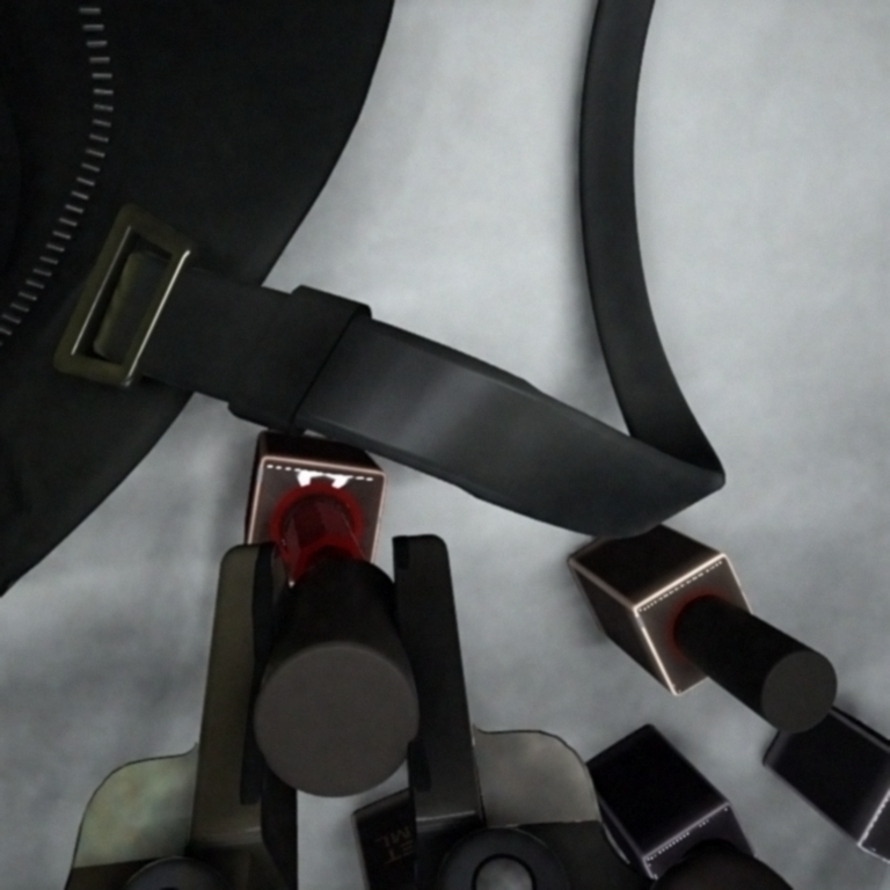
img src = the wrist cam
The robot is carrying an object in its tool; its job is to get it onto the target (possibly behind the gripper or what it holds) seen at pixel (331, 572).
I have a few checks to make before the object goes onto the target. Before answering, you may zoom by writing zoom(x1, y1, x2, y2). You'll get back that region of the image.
zoom(210, 430, 560, 780)
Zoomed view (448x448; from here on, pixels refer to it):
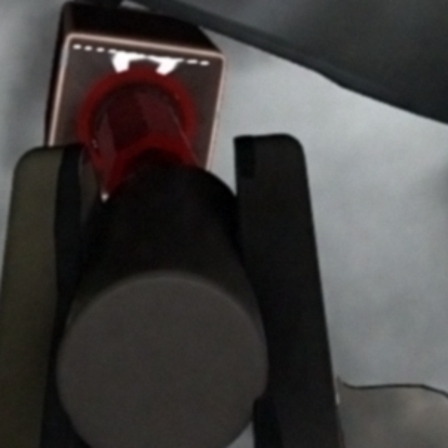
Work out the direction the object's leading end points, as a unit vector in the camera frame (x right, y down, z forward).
[-0.10, -0.12, 0.99]
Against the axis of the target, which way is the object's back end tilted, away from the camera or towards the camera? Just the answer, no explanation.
Towards
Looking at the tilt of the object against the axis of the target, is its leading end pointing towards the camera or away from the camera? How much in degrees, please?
Away, 3 deg
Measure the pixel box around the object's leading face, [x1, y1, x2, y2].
[95, 161, 247, 307]
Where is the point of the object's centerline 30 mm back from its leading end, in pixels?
[164, 348]
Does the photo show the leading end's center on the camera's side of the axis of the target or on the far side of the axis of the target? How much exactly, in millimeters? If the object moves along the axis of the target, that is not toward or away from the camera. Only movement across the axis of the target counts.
0.0 mm
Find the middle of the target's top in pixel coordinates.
[155, 182]
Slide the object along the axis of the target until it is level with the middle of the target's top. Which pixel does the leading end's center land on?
[155, 182]
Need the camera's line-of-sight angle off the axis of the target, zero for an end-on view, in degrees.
17 deg
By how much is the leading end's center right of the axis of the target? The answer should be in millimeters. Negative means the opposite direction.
0.0
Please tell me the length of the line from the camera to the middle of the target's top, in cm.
14.2 cm
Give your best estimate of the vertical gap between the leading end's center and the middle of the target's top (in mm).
20.7 mm
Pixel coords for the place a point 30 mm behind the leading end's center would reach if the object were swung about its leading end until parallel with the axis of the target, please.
[209, 353]
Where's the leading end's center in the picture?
[171, 235]
